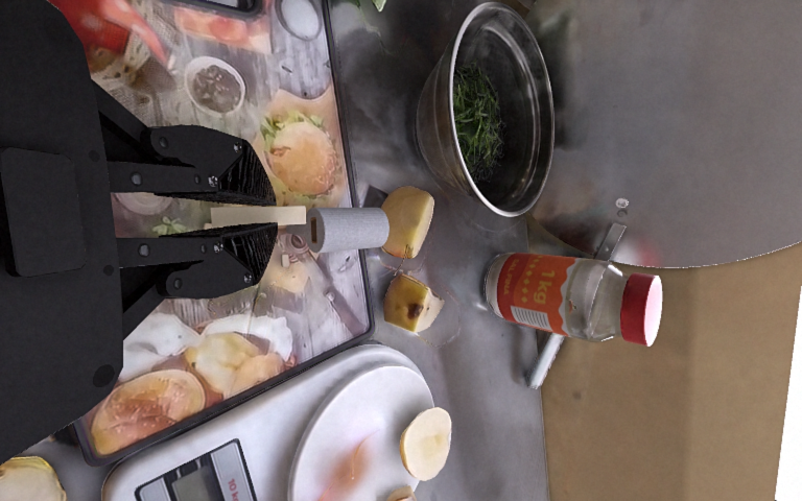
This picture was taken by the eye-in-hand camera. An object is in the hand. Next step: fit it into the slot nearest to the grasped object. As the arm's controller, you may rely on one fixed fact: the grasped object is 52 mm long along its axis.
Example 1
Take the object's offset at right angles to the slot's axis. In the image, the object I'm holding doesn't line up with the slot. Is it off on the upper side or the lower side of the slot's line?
upper

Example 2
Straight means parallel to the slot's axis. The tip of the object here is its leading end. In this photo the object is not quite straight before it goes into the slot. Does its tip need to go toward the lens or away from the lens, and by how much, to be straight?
Away from the lens, 17°

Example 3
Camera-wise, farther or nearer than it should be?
Nearer

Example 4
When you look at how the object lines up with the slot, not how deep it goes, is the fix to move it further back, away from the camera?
Yes
